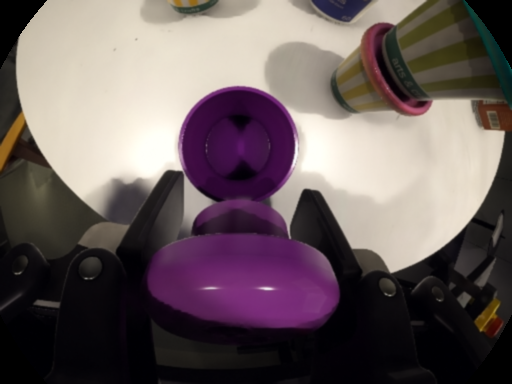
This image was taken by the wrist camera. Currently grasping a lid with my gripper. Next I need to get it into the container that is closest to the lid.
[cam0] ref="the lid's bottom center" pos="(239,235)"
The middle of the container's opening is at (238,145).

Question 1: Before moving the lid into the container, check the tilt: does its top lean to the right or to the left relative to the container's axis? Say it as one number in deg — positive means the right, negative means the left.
-2.1
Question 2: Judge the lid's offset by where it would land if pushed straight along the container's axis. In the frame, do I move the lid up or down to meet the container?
up
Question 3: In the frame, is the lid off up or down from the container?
down
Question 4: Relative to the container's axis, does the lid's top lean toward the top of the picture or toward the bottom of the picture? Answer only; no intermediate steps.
Down
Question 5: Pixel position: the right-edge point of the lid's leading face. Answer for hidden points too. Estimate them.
(286,235)
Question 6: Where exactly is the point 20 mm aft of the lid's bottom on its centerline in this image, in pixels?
(239,297)
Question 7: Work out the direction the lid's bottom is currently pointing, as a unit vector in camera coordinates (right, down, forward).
[-0.05, -0.61, 0.79]
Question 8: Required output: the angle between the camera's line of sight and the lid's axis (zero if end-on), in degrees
50.8
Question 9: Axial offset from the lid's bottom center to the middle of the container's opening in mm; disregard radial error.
Unclear from nearly end-on: probably 10 to 21 mm. A look from the side would help.
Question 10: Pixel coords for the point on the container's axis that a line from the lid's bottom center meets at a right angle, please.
(239,143)
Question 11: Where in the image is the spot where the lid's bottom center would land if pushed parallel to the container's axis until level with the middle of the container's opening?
(238,220)
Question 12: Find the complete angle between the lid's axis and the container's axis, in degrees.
26.0
